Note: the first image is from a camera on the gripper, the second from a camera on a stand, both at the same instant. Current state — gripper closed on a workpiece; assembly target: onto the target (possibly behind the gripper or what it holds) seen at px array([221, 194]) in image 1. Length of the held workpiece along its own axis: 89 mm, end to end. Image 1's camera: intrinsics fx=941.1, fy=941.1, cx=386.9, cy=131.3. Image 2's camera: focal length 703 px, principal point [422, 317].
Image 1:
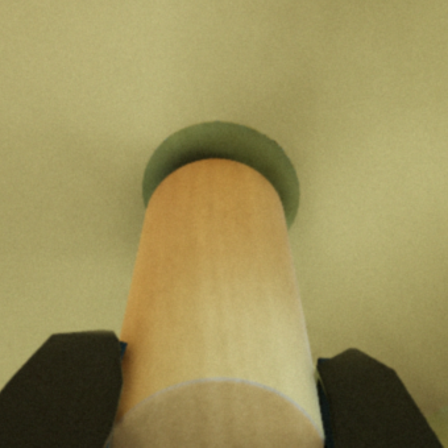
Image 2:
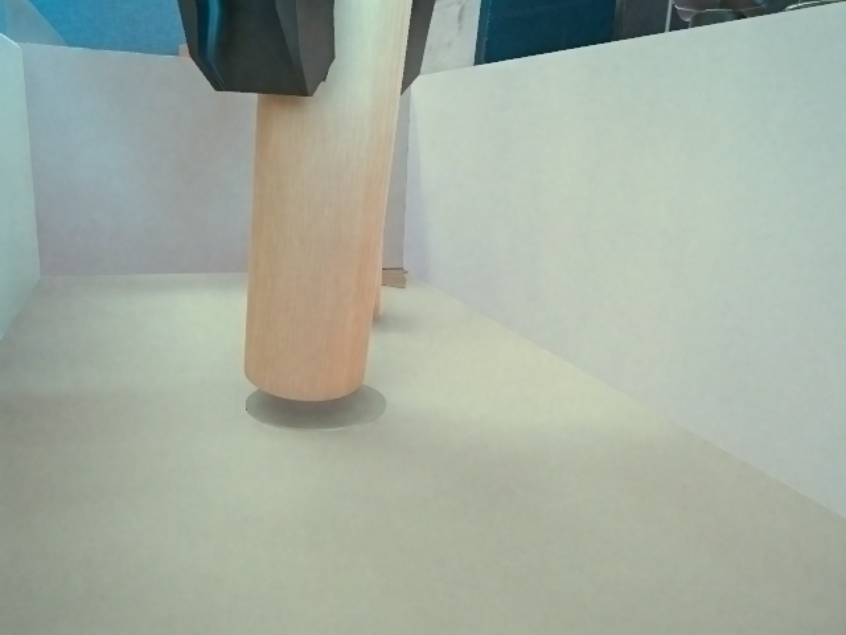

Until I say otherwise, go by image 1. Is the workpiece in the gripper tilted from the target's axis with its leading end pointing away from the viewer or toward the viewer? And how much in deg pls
away, 8.7°
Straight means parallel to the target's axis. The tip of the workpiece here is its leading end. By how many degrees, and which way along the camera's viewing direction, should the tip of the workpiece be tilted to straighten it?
8.7° toward the camera
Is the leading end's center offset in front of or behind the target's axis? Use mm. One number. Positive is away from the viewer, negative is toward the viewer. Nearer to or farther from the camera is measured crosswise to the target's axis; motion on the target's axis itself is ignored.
3.6
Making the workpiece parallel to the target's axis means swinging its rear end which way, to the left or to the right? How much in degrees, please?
left, 4.6°
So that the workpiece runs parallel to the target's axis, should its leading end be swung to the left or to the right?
right
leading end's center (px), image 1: [215, 223]
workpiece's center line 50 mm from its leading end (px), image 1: [214, 335]
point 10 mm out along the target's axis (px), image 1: [216, 216]
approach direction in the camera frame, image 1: [-0.05, -0.39, 0.92]
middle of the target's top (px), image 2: [317, 400]
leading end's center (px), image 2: [305, 371]
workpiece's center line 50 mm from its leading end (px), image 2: [323, 167]
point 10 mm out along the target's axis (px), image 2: [317, 361]
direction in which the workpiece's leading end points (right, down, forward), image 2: [-0.14, 0.91, 0.38]
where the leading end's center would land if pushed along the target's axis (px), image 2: [304, 397]
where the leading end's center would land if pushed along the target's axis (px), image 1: [219, 208]
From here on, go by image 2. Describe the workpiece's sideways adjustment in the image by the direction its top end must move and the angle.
Left, 3.9°
